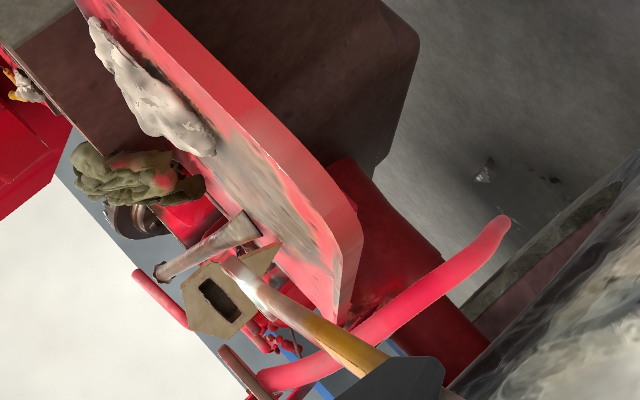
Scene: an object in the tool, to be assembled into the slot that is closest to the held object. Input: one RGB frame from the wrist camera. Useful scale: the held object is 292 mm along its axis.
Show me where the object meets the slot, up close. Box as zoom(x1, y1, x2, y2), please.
zoom(150, 160, 340, 350)
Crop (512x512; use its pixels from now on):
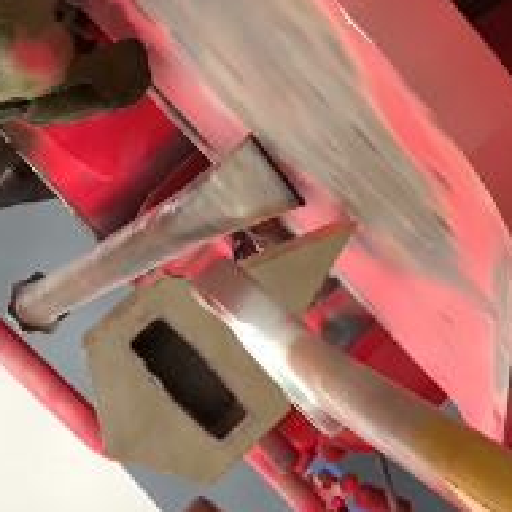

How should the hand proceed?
Tilt the object's back end 5 deg to the left and 3 deg toward the top of the picture, pivoting on its leading end. Shift the object 4.3 mm to the right and 29.5 mm toward the bottom of the picture. Then push it straight in.
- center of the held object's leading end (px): [258, 334]
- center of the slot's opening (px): [188, 379]
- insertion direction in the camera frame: [-0.23, 0.06, 0.97]
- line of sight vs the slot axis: 7 deg
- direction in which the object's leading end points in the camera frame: [-0.32, 0.00, 0.95]

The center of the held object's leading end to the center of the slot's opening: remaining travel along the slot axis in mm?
Unclear when looking along the axis: roughly 172 to 224 mm. A side view would help.
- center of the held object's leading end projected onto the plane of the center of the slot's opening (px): [175, 280]
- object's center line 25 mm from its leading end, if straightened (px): [277, 346]
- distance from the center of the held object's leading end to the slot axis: 29.8 mm
